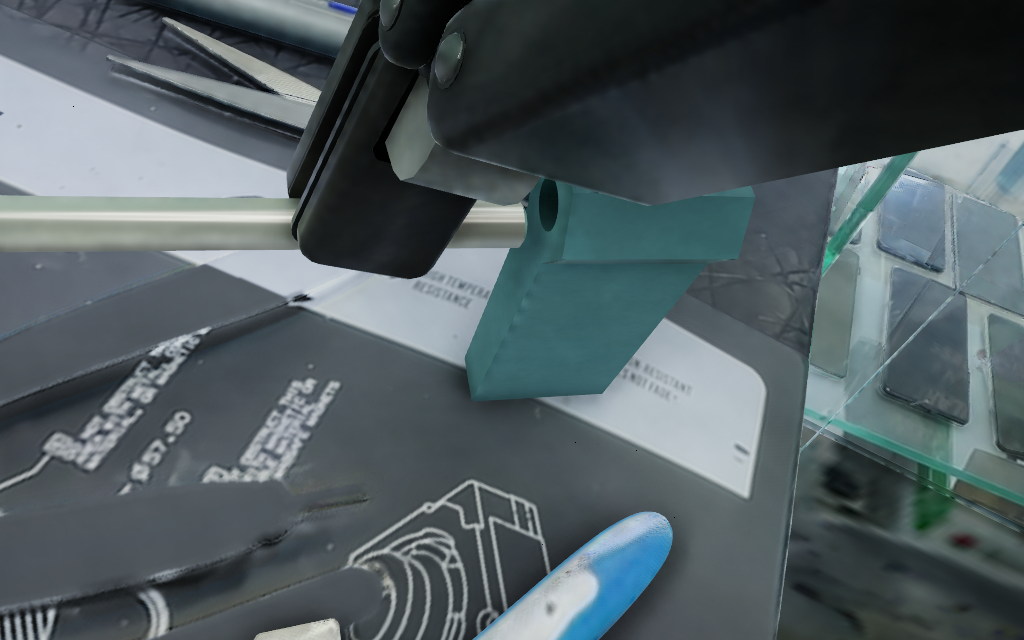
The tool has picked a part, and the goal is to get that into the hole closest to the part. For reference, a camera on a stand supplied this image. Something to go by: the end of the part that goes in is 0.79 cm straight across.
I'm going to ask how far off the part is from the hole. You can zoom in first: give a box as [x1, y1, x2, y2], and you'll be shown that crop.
[450, 160, 610, 320]
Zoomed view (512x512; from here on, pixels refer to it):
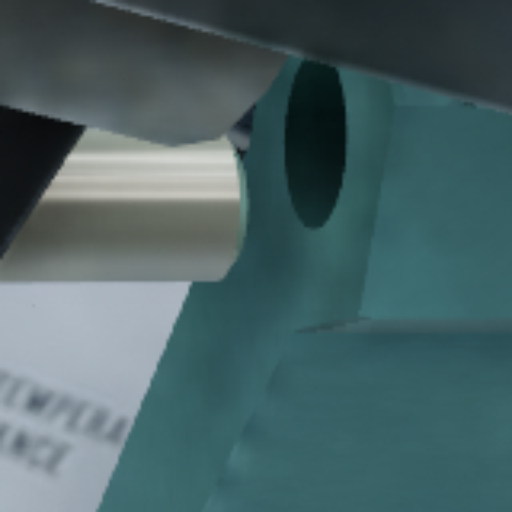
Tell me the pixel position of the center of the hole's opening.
(314, 140)
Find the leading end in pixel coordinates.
(229, 206)
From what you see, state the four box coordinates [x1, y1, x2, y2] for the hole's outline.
[284, 49, 347, 230]
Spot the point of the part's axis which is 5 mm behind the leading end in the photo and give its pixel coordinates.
(137, 205)
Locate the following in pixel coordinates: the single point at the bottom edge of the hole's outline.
(312, 230)
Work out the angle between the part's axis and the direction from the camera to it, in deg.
72
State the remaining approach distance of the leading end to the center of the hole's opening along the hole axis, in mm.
5.1 mm
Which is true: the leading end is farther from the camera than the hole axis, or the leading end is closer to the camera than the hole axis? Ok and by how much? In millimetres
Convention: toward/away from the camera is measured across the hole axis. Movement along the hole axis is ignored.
1.1 mm closer
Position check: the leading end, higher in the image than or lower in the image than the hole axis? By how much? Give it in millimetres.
3.5 mm lower
